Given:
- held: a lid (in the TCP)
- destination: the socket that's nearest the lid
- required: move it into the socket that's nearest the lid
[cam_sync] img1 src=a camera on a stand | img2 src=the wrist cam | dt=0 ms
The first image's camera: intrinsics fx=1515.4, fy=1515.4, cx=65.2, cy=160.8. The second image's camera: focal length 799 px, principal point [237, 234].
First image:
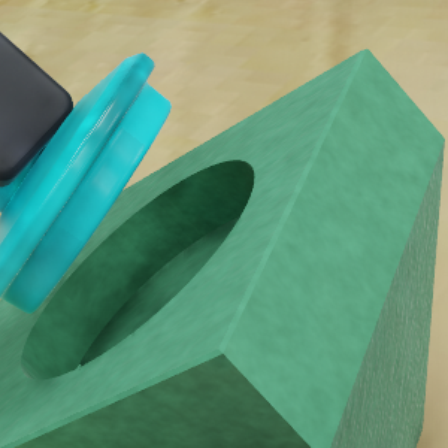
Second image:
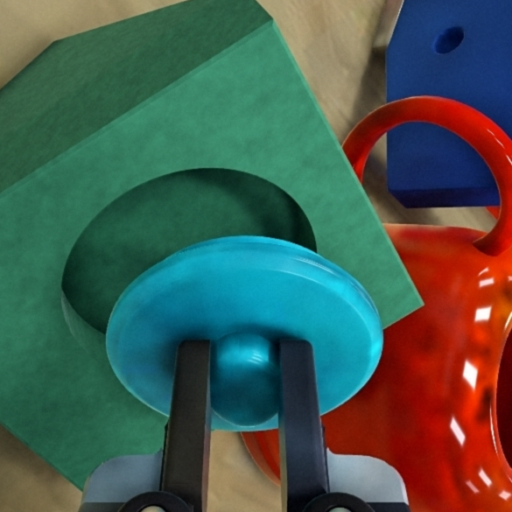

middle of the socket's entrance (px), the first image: [134, 266]
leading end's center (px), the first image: [101, 209]
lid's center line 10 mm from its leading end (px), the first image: [57, 179]
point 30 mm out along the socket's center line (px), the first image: [30, 155]
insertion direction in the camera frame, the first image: [0.67, 0.72, 0.21]
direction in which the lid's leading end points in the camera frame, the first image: [0.83, 0.56, 0.01]
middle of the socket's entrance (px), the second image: [193, 283]
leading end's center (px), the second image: [243, 315]
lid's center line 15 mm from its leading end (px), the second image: [243, 370]
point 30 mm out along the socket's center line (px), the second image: [225, 370]
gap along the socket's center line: 0.0147 m
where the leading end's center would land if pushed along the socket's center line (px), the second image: [226, 276]
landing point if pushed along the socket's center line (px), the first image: [153, 264]

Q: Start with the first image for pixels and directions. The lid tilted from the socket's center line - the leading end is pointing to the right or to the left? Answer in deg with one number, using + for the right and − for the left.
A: 13

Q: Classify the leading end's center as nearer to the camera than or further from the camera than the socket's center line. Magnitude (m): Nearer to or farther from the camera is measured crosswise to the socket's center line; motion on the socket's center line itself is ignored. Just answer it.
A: 0.0073 m nearer

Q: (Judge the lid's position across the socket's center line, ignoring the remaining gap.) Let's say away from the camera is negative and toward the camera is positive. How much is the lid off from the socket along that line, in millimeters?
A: +7.3 mm

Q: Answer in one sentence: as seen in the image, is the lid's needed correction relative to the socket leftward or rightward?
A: Its needed correction is leftward.

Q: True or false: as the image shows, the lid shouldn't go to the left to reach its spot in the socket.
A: False

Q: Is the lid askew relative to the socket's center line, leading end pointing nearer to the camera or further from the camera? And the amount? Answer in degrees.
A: 11° nearer

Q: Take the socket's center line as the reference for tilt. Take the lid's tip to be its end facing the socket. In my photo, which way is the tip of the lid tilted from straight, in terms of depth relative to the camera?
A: Toward the camera
